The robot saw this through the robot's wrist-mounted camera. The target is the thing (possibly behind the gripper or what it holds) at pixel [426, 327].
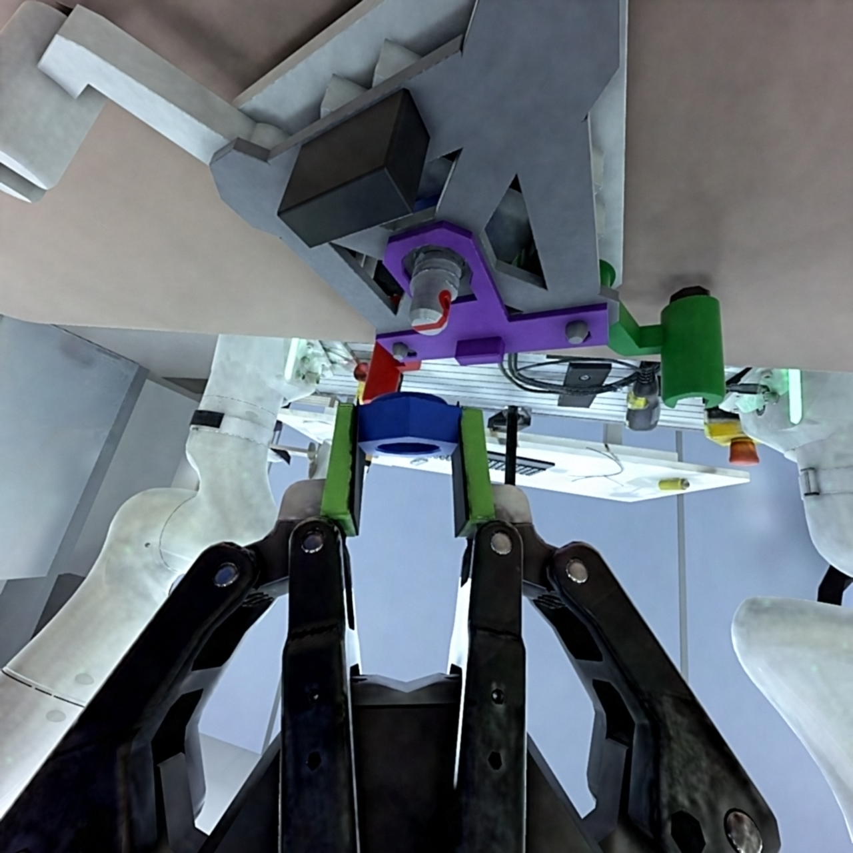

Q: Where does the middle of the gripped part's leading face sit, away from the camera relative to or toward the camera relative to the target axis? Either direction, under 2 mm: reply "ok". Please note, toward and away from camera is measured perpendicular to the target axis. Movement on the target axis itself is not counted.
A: toward
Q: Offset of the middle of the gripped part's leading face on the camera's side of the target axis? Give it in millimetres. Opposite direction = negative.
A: +9
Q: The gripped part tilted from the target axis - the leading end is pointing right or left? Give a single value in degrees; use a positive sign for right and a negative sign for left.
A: -10
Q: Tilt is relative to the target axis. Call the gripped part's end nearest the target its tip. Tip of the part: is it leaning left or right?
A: Left.
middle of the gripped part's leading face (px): (409, 404)
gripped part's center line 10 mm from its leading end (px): (408, 432)
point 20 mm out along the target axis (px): (417, 372)
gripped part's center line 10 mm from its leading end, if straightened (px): (403, 431)
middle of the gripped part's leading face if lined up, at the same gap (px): (409, 412)
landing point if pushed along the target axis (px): (427, 313)
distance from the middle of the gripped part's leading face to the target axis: 9 mm
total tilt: 10 degrees
